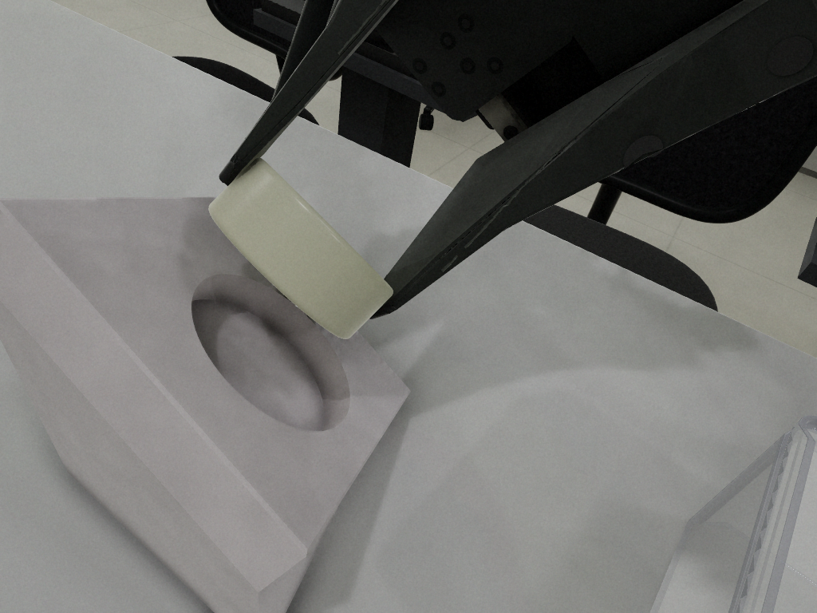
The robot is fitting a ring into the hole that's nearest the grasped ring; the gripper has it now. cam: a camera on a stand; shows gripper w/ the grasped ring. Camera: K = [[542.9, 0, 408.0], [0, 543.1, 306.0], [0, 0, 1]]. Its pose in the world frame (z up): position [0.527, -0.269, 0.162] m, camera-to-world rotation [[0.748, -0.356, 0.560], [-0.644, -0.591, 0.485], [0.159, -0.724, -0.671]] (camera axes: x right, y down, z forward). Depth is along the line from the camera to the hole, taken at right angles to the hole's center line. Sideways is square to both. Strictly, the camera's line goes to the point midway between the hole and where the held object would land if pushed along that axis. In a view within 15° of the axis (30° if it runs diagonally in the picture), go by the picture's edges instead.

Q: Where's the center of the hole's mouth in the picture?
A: (278, 348)

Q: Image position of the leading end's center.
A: (279, 275)

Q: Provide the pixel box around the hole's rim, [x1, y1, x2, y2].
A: [191, 274, 349, 431]

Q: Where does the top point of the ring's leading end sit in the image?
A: (209, 208)

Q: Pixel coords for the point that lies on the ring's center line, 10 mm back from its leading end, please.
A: (307, 248)

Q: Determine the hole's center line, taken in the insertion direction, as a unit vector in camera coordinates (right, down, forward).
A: [-0.72, 0.63, 0.30]

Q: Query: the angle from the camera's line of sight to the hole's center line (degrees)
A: 60

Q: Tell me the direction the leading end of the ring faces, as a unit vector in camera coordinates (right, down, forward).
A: [-0.71, 0.71, -0.01]

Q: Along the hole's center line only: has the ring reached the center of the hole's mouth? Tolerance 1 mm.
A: no

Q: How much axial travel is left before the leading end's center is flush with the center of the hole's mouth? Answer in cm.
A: 1.40 cm

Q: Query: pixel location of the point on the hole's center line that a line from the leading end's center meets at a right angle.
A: (313, 314)

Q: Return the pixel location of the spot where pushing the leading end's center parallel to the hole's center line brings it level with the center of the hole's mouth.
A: (245, 310)

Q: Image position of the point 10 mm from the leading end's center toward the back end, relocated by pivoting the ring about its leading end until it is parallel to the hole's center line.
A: (305, 249)

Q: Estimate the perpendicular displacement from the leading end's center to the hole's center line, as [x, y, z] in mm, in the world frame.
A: [3.0, -11.4, -5.7]

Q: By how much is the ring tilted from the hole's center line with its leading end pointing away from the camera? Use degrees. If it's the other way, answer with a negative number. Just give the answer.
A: -18

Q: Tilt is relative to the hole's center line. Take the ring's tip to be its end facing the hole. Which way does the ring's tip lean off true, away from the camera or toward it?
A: Toward

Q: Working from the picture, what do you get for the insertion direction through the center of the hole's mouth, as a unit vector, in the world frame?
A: [-0.59, 0.23, -0.77]
